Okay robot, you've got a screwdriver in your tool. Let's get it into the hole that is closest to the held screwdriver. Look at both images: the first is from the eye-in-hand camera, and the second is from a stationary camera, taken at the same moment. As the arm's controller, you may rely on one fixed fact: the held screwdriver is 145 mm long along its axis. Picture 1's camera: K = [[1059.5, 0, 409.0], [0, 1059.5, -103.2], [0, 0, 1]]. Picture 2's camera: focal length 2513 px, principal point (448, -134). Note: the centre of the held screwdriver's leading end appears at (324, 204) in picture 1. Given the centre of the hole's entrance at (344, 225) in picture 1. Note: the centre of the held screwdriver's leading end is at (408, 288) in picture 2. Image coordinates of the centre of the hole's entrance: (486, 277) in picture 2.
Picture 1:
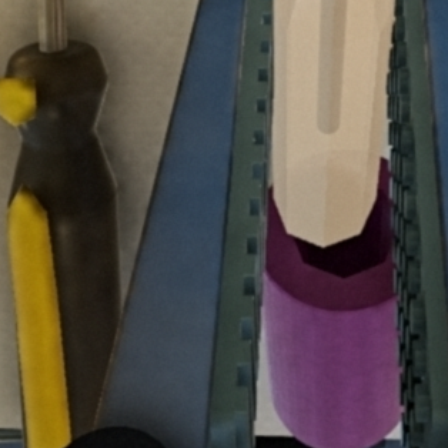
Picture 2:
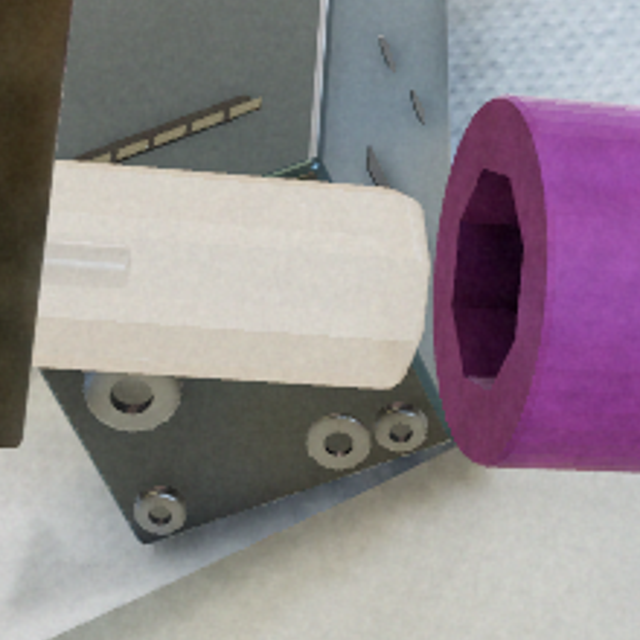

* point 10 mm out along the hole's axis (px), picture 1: (345, 193)
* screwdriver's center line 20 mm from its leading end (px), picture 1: (327, 133)
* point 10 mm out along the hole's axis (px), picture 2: (366, 270)
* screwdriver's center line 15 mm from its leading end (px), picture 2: (219, 274)
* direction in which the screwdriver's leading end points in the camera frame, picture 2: [0.96, 0.12, 0.26]
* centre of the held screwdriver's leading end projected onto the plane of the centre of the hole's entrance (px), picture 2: (497, 293)
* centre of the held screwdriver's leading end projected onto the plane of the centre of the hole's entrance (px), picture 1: (324, 228)
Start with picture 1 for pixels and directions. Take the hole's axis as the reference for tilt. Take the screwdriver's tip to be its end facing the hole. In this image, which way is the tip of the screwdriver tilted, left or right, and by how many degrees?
Left, 2 degrees
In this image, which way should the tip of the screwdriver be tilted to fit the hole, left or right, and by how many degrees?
Right, 2 degrees
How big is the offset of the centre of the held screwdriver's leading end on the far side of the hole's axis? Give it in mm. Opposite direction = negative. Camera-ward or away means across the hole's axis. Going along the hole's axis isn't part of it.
-0.4
